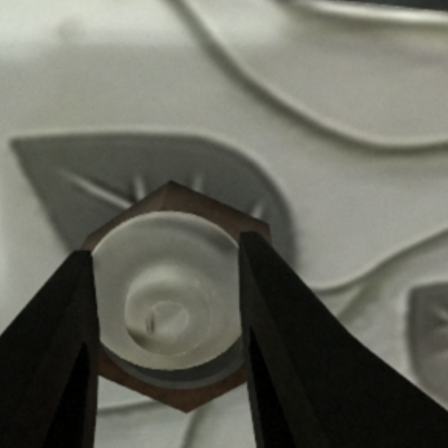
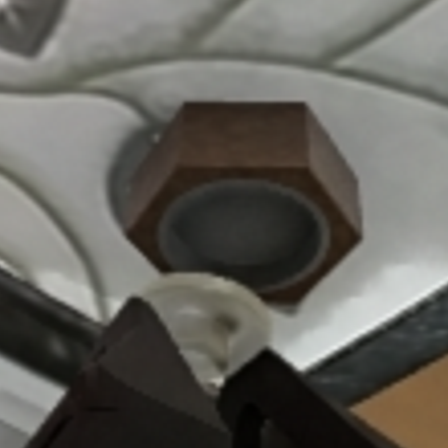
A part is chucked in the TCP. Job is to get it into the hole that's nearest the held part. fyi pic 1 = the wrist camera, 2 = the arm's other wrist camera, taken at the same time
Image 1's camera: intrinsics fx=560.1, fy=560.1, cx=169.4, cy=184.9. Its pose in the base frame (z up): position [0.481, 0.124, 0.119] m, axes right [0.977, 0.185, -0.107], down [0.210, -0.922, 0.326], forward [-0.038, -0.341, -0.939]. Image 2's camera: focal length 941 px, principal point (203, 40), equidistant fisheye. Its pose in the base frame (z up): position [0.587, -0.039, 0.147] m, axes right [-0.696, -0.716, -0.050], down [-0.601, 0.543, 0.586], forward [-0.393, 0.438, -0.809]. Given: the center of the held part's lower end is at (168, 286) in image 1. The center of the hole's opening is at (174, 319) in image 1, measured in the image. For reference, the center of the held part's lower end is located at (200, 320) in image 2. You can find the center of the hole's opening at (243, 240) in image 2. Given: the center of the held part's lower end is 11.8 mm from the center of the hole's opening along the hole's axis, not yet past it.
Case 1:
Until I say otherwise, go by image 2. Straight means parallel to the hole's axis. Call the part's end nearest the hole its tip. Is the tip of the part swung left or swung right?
It's swung right.

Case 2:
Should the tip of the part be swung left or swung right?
It should be swung left.

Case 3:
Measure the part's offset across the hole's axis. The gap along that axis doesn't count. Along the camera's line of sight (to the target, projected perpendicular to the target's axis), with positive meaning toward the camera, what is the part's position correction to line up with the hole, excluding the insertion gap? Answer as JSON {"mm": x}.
{"mm": 11.8}

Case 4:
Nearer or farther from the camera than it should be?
farther
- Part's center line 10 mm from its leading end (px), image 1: (167, 317)
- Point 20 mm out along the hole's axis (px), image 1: (163, 382)
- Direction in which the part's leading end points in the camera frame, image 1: [0.01, -0.32, 0.95]
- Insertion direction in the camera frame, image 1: [0.11, -0.33, 0.94]
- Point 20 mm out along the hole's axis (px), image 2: (241, 318)
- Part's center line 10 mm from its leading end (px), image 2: (193, 358)
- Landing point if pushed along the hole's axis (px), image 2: (203, 275)
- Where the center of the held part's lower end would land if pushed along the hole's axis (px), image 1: (174, 257)
